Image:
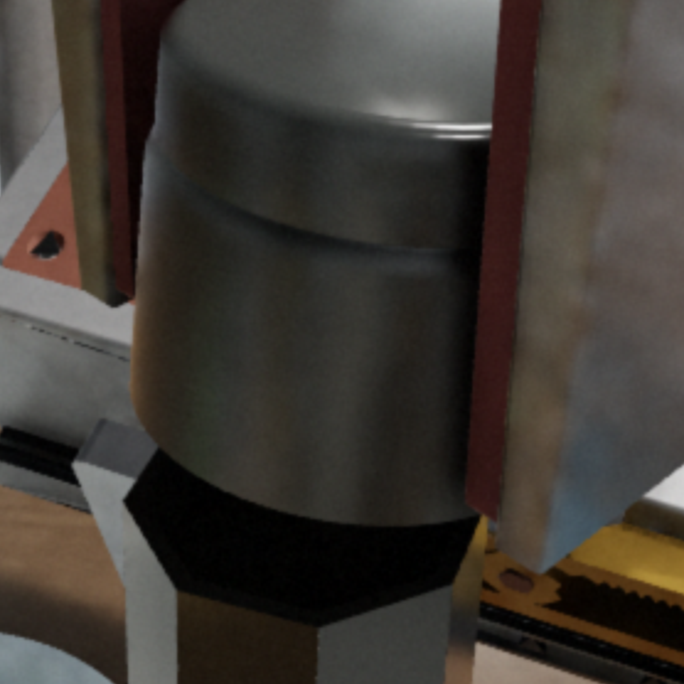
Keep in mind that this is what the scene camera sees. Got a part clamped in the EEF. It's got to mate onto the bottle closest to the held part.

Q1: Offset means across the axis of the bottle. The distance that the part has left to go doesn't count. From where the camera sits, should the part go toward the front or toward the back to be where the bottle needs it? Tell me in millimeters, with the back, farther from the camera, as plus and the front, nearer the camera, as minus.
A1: -3.1 mm
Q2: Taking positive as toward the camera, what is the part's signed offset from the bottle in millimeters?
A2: -3.1 mm
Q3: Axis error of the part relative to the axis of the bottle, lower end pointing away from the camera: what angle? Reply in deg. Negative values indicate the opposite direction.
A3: -5
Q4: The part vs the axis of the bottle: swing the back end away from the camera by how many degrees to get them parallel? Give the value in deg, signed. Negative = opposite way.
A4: -5
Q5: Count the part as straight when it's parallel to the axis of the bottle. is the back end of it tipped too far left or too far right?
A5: right
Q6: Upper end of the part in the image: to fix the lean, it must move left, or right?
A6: left
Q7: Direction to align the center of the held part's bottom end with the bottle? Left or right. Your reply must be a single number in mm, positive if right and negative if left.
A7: -3.0
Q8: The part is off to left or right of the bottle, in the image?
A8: Right
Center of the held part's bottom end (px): [353, 392]
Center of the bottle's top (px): [307, 497]
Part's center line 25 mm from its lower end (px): [397, 60]
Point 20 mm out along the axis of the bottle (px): [314, 259]
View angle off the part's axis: 58 degrees
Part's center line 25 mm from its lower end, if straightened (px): [368, 73]
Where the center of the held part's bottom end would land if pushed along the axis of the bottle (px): [350, 470]
